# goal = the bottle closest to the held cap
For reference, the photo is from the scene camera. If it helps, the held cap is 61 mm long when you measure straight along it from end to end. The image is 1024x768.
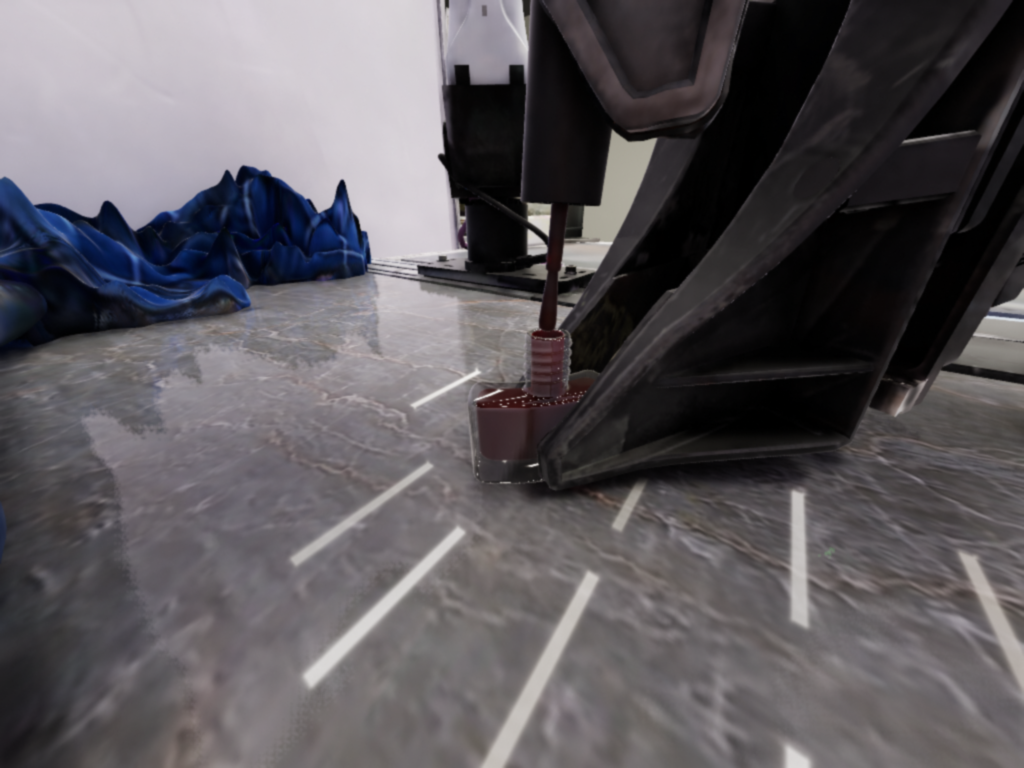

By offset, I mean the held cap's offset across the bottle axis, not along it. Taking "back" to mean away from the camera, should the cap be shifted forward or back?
back
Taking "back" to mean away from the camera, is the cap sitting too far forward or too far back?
too far forward
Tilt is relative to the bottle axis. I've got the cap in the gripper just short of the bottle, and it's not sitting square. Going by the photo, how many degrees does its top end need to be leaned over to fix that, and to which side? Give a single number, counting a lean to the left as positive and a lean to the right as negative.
3.4°
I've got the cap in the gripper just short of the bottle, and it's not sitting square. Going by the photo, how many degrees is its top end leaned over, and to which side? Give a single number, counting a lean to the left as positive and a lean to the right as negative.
-3.4°
